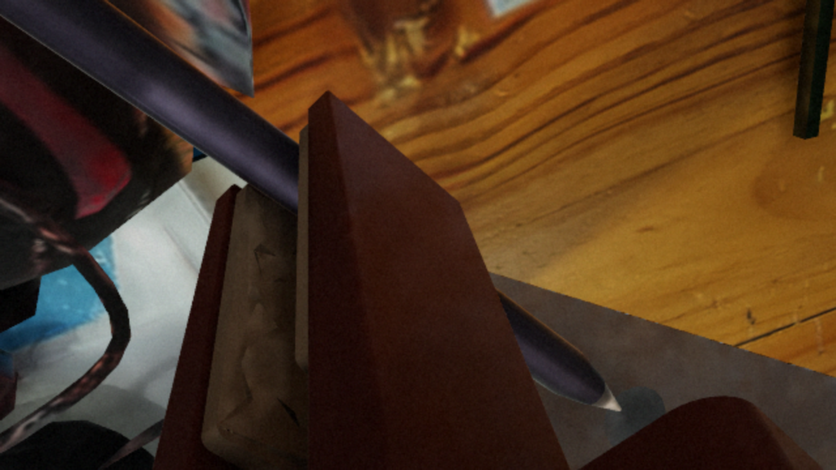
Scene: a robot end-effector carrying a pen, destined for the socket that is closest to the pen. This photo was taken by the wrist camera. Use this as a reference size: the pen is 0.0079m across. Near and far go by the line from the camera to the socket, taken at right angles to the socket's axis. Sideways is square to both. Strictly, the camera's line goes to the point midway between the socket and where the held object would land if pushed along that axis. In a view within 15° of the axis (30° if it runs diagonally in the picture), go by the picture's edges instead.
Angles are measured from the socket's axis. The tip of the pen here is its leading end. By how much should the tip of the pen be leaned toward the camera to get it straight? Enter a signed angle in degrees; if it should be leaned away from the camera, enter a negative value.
4°
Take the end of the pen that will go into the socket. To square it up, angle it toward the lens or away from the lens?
Toward the lens
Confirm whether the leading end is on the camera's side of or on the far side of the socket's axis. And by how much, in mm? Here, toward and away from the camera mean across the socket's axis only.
1.8 mm to the camera's side
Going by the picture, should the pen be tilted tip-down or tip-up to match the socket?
tip-down
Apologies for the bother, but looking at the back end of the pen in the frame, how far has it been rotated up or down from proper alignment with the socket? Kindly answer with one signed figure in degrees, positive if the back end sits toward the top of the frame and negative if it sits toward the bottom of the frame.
-2°
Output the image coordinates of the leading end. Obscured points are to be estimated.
[619, 409]
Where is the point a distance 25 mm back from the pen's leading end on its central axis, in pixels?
[533, 348]
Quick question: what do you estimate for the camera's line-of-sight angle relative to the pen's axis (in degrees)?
38
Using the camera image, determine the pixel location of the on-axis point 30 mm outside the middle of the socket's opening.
[532, 336]
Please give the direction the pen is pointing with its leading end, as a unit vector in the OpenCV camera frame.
[0.68, 0.50, 0.54]
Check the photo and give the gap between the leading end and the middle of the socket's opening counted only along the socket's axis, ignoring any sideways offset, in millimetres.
6.3
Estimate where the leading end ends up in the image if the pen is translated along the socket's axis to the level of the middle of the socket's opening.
[638, 424]
